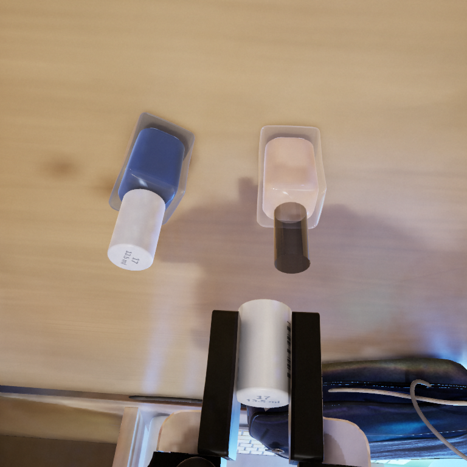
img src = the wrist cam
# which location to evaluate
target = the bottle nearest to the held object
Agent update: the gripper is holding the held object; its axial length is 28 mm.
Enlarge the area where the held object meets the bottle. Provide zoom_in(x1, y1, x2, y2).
zoom_in(150, 210, 390, 450)
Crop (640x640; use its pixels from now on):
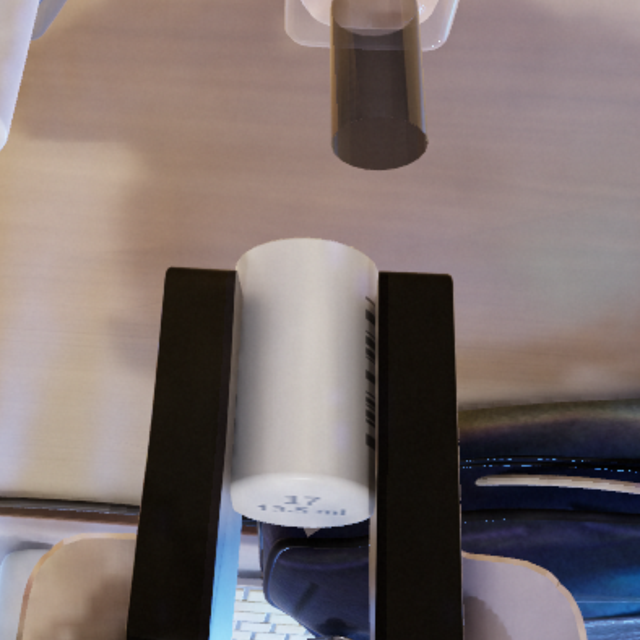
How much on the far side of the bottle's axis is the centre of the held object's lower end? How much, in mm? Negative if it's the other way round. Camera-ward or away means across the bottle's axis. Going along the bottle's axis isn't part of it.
-5.5
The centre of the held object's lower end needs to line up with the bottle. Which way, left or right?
Right
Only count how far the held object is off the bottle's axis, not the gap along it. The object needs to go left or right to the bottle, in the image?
Right
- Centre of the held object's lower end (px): (306, 272)
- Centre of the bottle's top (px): (379, 144)
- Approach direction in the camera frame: [0.06, -0.78, 0.62]
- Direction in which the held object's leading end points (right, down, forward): [0.07, -0.78, 0.62]
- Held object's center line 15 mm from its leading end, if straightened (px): (305, 392)
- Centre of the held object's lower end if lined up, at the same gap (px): (384, 293)
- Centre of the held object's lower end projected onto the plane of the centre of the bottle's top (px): (307, 121)
